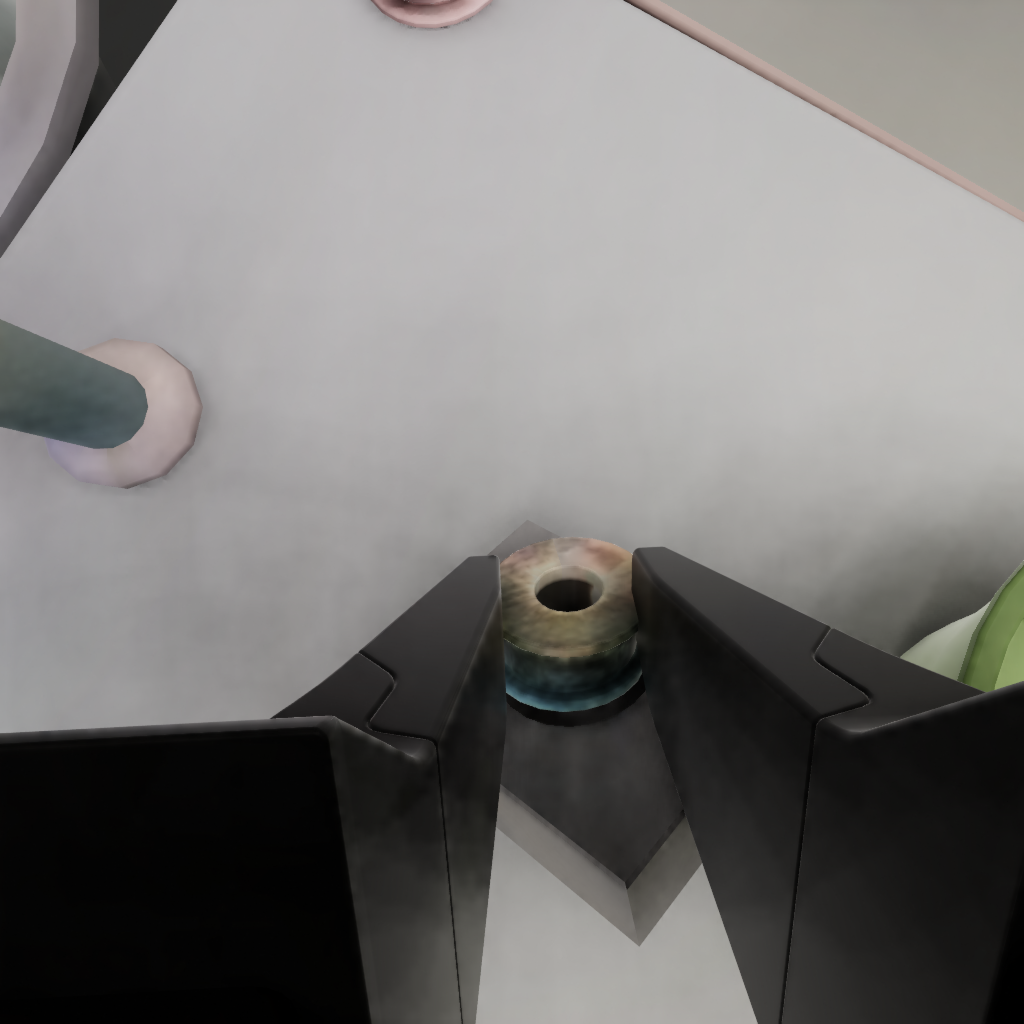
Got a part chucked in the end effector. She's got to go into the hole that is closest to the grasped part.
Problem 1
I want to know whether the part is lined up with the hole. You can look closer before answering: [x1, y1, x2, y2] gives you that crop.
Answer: [340, 520, 690, 870]
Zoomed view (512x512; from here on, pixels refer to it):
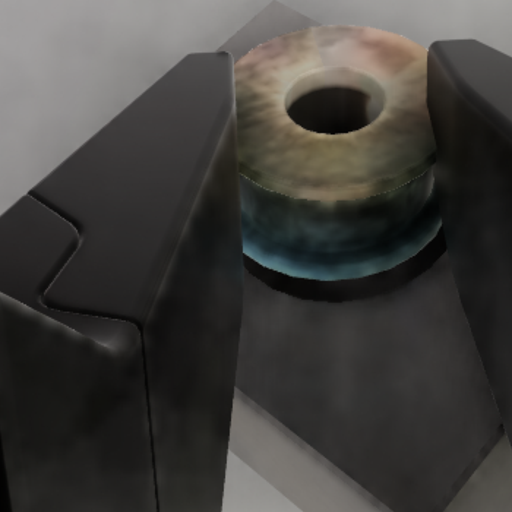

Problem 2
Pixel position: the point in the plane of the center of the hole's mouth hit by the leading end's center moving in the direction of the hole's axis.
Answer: [339, 220]

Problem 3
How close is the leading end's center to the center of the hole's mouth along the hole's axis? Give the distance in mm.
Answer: 4.8 mm

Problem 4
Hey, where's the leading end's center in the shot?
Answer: [332, 190]

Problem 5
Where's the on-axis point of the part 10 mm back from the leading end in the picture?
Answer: [327, 113]

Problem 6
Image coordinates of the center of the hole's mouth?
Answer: [342, 197]

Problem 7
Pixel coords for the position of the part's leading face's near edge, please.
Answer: [354, 281]

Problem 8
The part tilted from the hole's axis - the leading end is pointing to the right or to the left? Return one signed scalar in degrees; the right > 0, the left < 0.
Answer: -6

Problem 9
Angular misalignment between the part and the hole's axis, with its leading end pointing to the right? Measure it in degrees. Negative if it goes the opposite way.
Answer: -6

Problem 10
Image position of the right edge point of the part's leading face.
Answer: [449, 174]

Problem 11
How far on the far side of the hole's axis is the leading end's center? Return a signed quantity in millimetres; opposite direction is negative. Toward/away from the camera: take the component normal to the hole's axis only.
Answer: -2.7

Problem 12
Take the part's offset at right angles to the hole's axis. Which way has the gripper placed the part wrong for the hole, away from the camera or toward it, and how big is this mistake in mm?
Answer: Toward the camera, 2.7 mm.

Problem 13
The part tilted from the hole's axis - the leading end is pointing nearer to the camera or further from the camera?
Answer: Nearer

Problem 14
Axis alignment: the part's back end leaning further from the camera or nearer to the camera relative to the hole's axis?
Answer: Further

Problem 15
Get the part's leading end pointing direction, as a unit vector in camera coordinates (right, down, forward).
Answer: [0.09, 0.80, 0.59]
